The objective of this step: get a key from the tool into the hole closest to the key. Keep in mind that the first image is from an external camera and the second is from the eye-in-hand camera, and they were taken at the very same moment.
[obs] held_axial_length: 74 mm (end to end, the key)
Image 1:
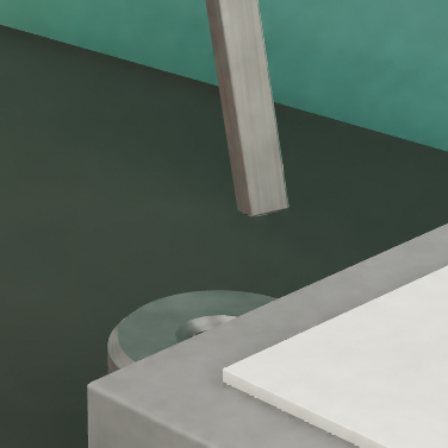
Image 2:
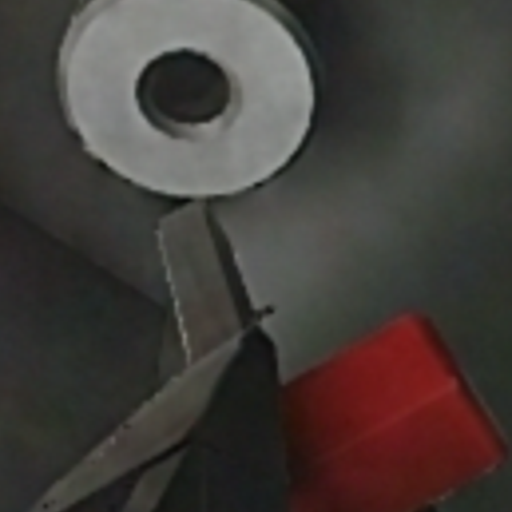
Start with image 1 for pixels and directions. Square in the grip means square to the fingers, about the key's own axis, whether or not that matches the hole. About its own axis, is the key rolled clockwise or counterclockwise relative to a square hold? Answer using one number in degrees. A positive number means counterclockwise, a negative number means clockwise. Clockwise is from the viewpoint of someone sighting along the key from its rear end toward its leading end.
-14
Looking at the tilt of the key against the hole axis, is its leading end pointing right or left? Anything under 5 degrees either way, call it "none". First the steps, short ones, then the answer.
Leading end at (263, 211)
30 mm back along its center line: (240, 56)
If it were straight, that would be at (266, 64)
The difference has a component of 26.2 px left
At about 5.35 px/mm, that's 26.2 / 5.35 = 4.9 mm
Its rear end leans asin(4.9 / 30) = 9° that way, so its leading end points right
So: right
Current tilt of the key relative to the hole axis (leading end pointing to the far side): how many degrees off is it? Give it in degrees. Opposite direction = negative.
-13
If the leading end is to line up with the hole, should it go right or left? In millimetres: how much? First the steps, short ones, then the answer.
Leading end at (263, 211), hole at (220, 335)
Gap along the axis ≈ 26.1 mm
Pushed straight in, it lands at (261, 332)
Its miss has a component of 40.6 px right
Scale that way ≈ 5.14 px/mm
Offset = 40.6 / 5.14 = 7.9 mm
So: 7.9 mm left
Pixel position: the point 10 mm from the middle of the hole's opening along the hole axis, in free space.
(221, 289)
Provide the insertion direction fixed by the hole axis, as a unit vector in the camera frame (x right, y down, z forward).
[-0.01, 0.88, 0.47]
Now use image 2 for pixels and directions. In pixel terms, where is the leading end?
(190, 227)
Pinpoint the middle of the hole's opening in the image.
(188, 95)
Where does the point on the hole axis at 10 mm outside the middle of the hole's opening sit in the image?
(183, 127)
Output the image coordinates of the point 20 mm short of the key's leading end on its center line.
(209, 289)
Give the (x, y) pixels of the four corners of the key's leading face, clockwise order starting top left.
(153, 219), (201, 194), (227, 235), (181, 260)
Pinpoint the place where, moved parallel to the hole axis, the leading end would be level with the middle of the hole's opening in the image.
(204, 136)
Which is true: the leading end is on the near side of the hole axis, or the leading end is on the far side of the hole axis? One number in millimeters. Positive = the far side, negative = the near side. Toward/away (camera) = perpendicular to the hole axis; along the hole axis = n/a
7.2
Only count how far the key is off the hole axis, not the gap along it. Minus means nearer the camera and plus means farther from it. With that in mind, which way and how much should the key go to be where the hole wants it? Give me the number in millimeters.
-7.2 mm
